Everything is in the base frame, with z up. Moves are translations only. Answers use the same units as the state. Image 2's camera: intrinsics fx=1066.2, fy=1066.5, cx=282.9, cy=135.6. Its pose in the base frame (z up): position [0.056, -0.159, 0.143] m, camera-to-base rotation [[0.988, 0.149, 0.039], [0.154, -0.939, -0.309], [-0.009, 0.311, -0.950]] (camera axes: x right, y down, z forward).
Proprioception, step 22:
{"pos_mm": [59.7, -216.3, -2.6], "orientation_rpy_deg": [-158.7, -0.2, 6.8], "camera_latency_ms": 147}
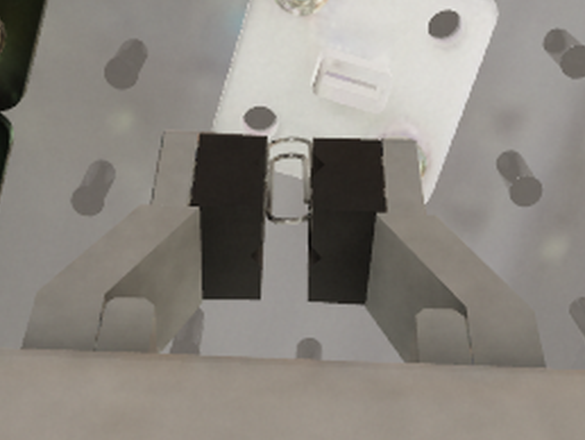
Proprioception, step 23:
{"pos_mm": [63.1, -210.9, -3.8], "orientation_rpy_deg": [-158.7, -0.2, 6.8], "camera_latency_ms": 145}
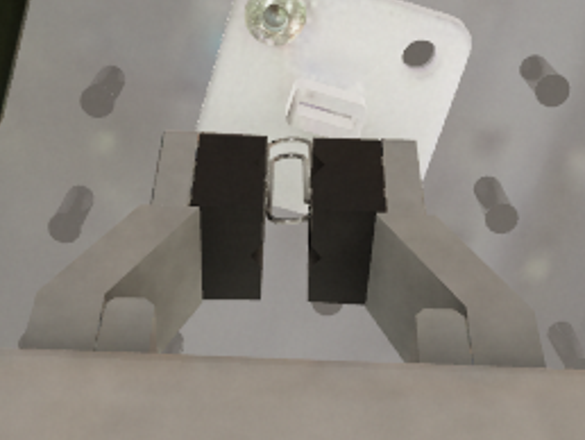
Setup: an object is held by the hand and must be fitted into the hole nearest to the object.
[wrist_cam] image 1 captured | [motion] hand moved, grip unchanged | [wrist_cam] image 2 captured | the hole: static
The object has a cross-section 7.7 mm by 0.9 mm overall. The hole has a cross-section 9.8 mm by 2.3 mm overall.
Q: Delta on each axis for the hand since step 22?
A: [3.4, 5.4, -1.2]
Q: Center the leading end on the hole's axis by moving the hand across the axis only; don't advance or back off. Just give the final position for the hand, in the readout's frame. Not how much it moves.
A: [68.7, -207.3, -3.8]
